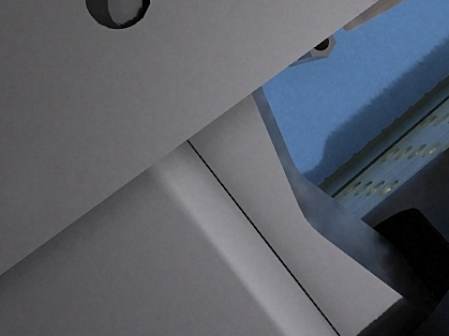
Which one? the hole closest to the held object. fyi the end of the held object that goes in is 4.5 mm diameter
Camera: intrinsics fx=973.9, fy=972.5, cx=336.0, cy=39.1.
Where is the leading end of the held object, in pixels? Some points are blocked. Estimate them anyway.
(346, 26)

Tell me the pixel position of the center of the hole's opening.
(320, 41)

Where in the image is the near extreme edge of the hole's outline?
(311, 44)

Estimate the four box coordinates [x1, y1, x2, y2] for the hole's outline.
[311, 32, 329, 50]

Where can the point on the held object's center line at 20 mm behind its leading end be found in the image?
(362, 16)

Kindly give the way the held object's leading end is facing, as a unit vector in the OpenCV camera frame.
[-0.22, 0.14, 0.97]

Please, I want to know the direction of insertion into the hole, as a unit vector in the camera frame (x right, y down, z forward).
[-0.28, 0.09, 0.96]

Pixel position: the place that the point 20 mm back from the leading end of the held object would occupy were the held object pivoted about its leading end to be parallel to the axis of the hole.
(366, 19)

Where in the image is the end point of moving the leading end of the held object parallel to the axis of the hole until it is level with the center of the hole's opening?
(317, 36)

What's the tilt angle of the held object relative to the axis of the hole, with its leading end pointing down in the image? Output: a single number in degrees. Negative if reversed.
4

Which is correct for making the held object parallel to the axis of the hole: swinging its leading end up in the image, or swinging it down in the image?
Up

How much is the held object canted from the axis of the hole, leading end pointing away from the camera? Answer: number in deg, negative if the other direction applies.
2

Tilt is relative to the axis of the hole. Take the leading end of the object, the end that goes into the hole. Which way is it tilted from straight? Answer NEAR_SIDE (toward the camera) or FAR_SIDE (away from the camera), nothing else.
FAR_SIDE

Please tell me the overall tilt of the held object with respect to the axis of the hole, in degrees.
4
